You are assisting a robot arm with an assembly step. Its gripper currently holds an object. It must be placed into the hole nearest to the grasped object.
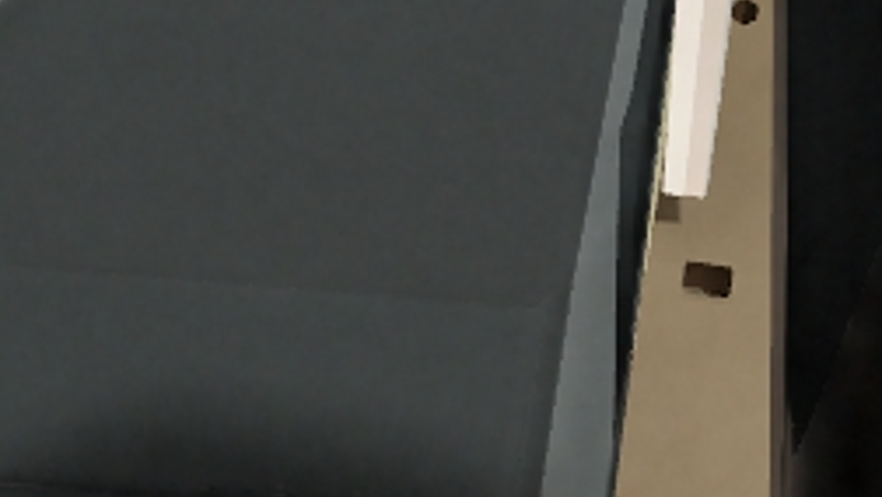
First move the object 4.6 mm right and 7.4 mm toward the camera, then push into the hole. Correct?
Not yet. Tilt the object's rear end 3° toward the camera, pivoting on its leading end. Twist it 3° counterclockwise, as seen from its rear end. Then make that move, and guide it straight in.

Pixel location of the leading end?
(685, 184)

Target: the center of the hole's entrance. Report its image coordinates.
(707, 279)

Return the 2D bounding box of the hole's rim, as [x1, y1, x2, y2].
[680, 260, 733, 299]

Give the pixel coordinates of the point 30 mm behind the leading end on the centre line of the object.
(696, 82)

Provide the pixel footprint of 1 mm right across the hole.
7.9

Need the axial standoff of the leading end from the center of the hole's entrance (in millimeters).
14.4 mm

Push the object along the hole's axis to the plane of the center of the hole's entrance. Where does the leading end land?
(681, 218)
